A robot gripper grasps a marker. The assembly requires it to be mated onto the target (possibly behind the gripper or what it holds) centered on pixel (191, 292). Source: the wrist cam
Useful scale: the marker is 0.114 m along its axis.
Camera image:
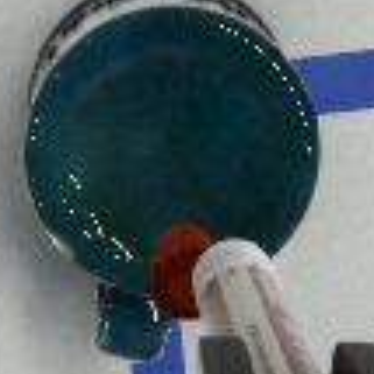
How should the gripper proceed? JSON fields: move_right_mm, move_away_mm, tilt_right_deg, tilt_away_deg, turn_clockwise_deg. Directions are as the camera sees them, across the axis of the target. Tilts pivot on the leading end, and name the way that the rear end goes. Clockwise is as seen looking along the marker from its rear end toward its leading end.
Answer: {"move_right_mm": -9.5, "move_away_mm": 0.9, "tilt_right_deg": -1, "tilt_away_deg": 1, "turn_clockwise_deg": 0}
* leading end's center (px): [232, 277]
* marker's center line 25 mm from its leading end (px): [246, 316]
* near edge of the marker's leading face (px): [223, 240]
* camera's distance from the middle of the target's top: 24.3 cm
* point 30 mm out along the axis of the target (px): [202, 344]
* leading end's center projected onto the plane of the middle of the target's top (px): [232, 277]
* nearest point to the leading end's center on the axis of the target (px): [191, 292]
